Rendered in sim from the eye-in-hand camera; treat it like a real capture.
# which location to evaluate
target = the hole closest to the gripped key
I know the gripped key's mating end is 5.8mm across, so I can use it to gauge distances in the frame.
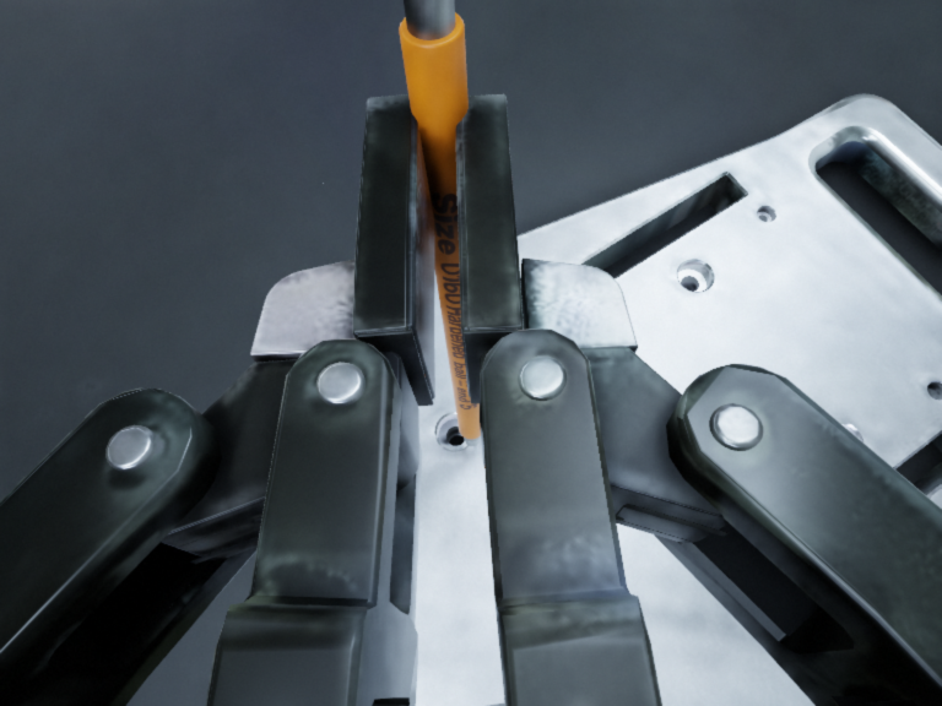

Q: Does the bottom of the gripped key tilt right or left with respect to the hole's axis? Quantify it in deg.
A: Right, 1°
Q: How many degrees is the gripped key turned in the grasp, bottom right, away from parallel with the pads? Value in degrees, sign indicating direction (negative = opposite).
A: -1
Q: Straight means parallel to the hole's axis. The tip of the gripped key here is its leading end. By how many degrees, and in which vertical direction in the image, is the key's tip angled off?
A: 8° down
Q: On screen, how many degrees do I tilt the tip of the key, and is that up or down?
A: 8°, up
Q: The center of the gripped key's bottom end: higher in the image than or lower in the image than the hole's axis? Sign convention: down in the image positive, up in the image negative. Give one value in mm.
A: 3.6
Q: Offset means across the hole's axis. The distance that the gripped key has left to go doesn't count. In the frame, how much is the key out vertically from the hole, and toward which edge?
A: 3.6 mm, toward the bottom edge
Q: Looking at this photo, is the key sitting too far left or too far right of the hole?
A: It's sitting too far right.
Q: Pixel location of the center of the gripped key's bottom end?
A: [472, 440]
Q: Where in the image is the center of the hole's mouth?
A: [454, 431]
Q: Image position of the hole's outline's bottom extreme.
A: [454, 450]
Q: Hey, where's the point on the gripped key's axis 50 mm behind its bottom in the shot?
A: [465, 370]
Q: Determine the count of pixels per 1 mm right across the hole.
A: 3.1
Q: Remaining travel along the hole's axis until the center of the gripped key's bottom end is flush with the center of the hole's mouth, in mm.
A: Can't tell exactly when looking along the axis: roughly 0 to 9 mm. A look from the side would settle it.
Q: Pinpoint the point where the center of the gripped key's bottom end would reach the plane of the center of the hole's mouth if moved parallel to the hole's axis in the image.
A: [473, 442]
